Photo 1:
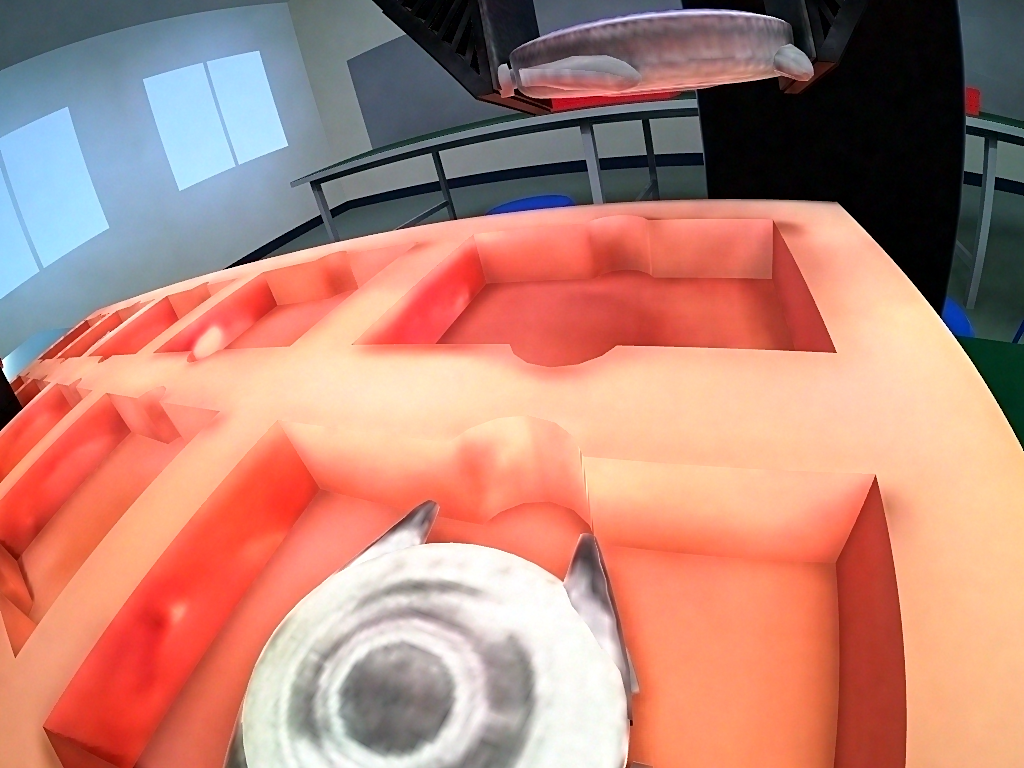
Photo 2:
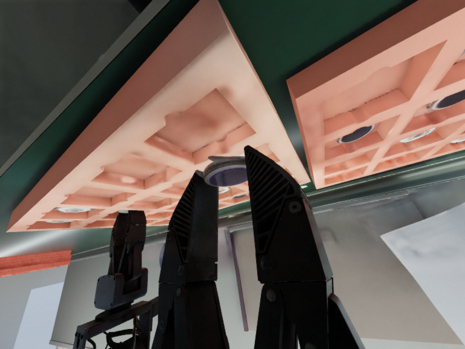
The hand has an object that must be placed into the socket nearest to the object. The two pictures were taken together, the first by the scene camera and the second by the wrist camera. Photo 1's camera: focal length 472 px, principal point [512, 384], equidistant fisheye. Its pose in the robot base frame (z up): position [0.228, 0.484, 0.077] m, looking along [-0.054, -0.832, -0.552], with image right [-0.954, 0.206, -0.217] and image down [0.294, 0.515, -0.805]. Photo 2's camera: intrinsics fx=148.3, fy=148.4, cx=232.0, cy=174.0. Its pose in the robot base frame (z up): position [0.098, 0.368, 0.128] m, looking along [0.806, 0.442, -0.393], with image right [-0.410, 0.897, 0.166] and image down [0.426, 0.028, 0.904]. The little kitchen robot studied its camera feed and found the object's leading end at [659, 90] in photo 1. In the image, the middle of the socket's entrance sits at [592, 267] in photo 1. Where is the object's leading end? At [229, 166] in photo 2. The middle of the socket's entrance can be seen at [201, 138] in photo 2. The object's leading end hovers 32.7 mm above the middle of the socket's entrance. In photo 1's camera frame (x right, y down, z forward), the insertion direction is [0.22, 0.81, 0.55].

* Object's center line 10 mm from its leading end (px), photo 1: [647, 28]
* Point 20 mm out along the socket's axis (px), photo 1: [575, 168]
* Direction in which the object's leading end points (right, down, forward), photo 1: [0.22, 0.80, 0.55]
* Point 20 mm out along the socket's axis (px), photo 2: [203, 157]
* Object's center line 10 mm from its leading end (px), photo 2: [231, 178]
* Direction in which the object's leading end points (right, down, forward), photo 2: [-0.17, -0.91, 0.39]
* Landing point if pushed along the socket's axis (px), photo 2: [223, 133]
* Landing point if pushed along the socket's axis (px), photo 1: [680, 284]
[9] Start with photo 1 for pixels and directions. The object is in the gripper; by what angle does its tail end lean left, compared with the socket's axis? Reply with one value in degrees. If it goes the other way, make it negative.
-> 0
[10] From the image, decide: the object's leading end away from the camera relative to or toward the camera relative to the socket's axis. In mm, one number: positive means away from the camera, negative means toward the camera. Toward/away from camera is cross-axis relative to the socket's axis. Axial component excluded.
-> -12
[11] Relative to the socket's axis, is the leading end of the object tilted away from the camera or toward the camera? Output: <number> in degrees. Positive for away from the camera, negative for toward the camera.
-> 0
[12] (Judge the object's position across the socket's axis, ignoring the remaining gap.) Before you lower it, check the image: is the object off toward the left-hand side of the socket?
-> No
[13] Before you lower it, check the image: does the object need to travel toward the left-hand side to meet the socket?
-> Yes
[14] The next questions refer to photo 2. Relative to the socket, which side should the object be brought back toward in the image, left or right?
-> Left
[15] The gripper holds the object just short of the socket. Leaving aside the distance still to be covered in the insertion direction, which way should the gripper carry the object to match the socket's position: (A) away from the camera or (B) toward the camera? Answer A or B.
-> A
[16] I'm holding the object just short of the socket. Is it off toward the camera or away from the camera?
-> It's off toward the camera.
